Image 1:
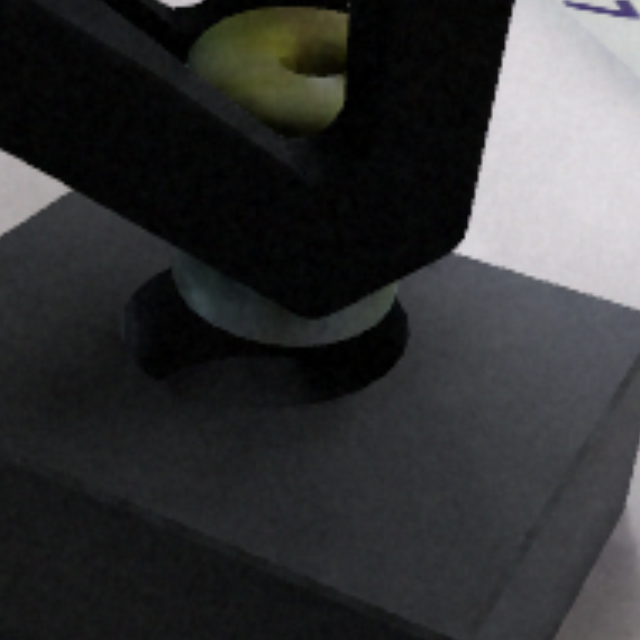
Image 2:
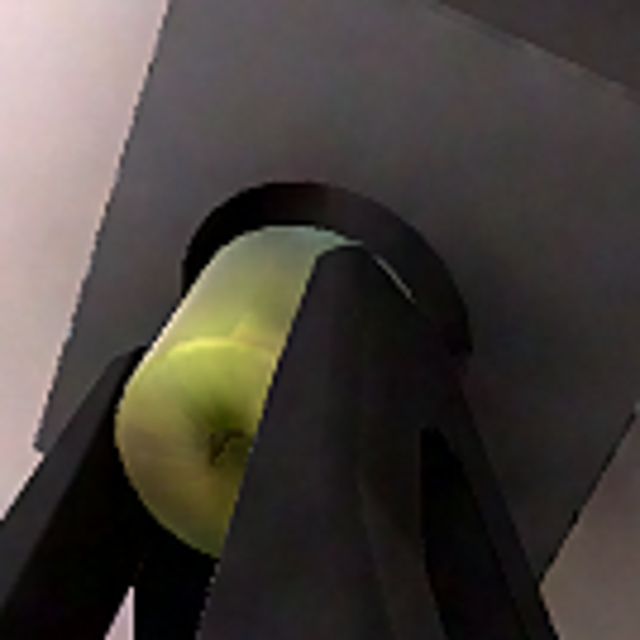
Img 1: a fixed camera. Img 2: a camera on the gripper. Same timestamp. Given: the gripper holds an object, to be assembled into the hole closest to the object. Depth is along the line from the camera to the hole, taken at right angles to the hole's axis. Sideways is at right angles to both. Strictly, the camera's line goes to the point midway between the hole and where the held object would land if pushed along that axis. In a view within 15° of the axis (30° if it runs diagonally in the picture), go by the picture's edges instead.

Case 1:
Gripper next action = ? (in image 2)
Swing the object's tail end 6° to the far side, pivoting on its leading end. Then slide it straight in.
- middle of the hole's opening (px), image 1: (265, 322)
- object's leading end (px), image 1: (285, 274)
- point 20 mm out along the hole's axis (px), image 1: (276, 117)
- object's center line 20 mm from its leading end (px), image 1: (317, 69)
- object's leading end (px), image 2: (307, 334)
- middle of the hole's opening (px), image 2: (323, 316)
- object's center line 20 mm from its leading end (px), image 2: (238, 450)
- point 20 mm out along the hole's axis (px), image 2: (242, 444)
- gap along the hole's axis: 5.5 mm
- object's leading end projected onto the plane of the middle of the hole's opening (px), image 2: (328, 301)
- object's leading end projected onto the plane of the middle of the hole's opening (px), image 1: (282, 327)
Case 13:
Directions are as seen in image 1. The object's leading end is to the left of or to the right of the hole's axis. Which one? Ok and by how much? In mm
right, 1.5 mm
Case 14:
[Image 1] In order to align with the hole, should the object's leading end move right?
no
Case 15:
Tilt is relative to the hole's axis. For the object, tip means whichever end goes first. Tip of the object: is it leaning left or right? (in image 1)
Left.
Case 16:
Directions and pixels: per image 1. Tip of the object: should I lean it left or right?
Right.
